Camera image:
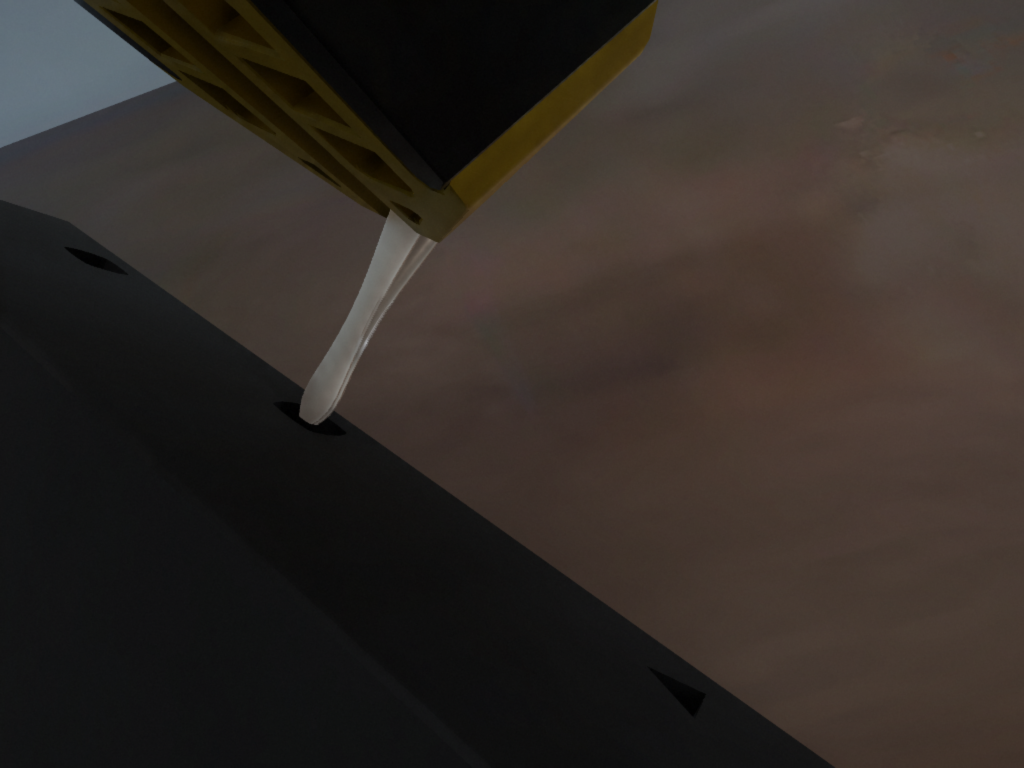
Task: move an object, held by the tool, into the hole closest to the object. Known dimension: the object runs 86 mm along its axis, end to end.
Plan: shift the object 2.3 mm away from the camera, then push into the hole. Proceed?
Not yet. Swing the object's rear end 2.9 degrees left and 4.5 degrees toward the camera, pivoting on its leading end. Then make that move, and slide it straight in.
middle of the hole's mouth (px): (310, 418)
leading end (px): (308, 420)
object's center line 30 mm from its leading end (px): (398, 257)
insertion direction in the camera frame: [-0.46, 0.88, 0.11]
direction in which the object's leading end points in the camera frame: [-0.49, 0.87, 0.02]

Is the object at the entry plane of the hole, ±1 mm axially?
yes
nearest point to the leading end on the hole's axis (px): (310, 417)
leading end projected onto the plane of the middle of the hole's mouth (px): (307, 421)
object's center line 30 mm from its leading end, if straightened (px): (389, 252)
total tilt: 5.4 degrees
